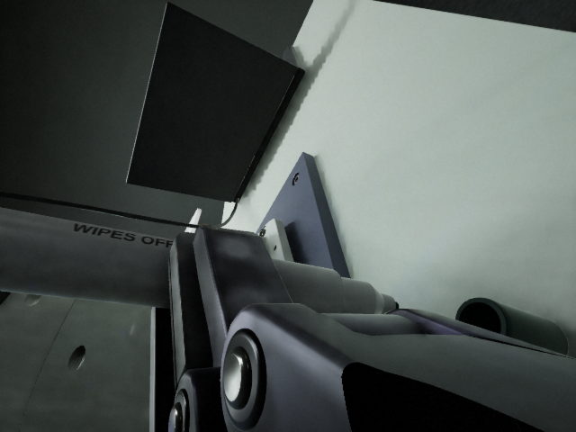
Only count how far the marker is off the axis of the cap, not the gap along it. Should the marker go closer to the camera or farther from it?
Closer
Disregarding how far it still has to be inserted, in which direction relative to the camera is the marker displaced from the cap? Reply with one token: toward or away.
away
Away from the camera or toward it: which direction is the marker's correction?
Toward the camera.
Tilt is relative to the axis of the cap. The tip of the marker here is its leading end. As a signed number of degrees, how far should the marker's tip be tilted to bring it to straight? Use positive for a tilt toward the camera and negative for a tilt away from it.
+3.3°
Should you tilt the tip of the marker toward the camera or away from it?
toward
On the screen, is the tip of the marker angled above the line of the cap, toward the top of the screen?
Yes
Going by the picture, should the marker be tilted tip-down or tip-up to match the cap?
tip-down
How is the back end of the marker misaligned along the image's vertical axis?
Tilted down
